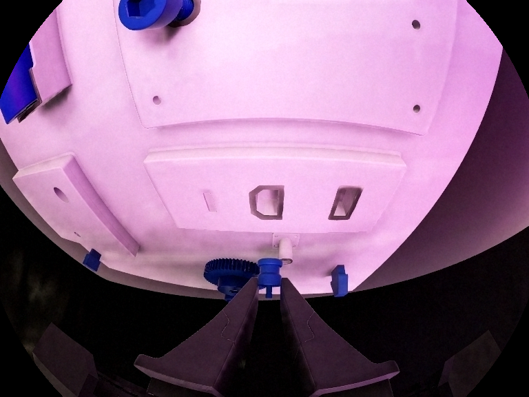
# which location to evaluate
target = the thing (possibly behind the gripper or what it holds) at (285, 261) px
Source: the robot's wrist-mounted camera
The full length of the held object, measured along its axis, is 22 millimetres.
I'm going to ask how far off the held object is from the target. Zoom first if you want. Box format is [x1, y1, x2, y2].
[220, 220, 320, 320]
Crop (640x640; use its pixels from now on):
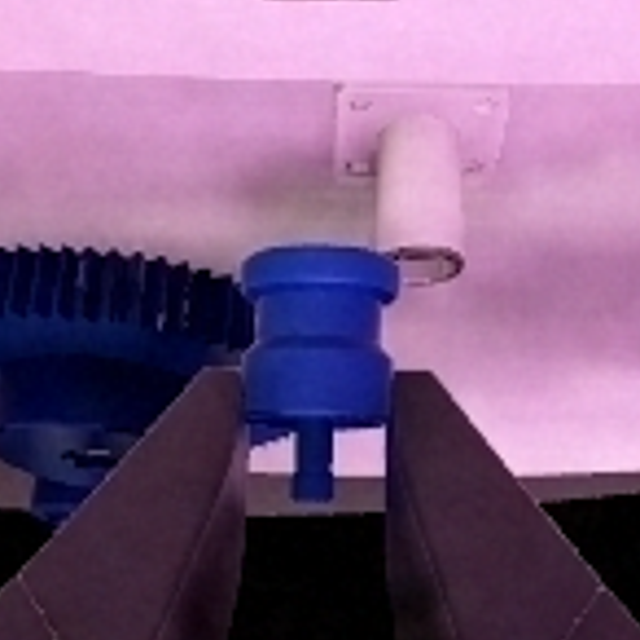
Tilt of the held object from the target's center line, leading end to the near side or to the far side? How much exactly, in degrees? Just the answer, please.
near side, 10°
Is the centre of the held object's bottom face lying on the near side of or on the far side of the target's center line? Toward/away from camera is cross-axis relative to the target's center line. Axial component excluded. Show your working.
Leading end at (320, 262), target at (421, 268)
Gap along the axis ≈ 2.1 mm
Pushed straight on, it lands at (321, 241)
Its miss has a component of 26.8 px to the near side
Scale that way ≈ 4.43 px/mm
Offset = 26.8 / 4.43 = 6.0 mm
So: near side
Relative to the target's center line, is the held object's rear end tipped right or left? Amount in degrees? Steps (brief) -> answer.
Leading end at (320, 262)
20 mm back along its center line: (312, 477)
If it were straight, that would be at (313, 470)
The difference has a component of 2.0 px left
At about 11.61 px/mm, that's 2.0 / 11.61 = 0.2 mm
Its rear end leans asin(0.2 / 20) = 1° that way, so its leading end points right
So: left, 1°
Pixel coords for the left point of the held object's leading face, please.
(241, 260)
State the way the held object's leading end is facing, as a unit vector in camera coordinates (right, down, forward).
[0.04, -0.84, 0.54]
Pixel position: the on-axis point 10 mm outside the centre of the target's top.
(422, 364)
